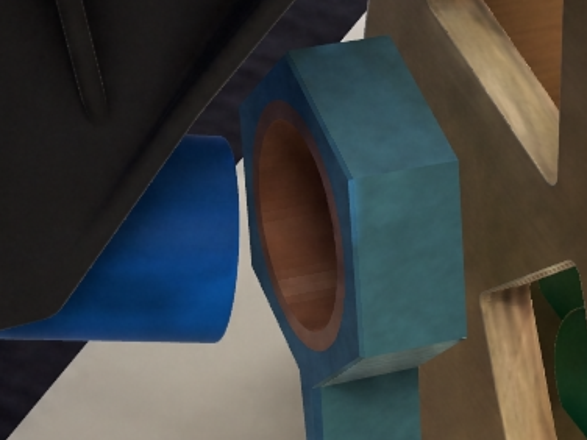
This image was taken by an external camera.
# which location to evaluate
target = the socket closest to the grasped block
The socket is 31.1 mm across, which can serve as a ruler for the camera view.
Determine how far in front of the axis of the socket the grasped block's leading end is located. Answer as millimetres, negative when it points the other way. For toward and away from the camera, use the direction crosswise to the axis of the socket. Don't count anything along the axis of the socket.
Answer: 0.0
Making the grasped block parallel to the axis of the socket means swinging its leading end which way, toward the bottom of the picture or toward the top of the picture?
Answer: Up
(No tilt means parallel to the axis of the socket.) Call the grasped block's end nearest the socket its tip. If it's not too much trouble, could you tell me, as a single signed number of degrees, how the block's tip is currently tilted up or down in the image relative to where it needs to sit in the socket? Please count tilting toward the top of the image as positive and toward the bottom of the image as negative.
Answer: -12°
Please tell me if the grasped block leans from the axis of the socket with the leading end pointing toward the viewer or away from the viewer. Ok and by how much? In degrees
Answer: 6 degrees toward
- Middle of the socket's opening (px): [296, 226]
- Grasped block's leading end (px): [220, 239]
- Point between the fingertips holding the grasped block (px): [7, 261]
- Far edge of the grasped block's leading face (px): [202, 245]
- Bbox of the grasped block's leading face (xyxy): [202, 137, 240, 343]
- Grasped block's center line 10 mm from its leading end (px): [150, 237]
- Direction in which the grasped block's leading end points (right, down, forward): [0.97, 0.03, 0.26]
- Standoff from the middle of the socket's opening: 11.6 mm
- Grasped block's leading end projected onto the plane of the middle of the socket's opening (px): [296, 225]
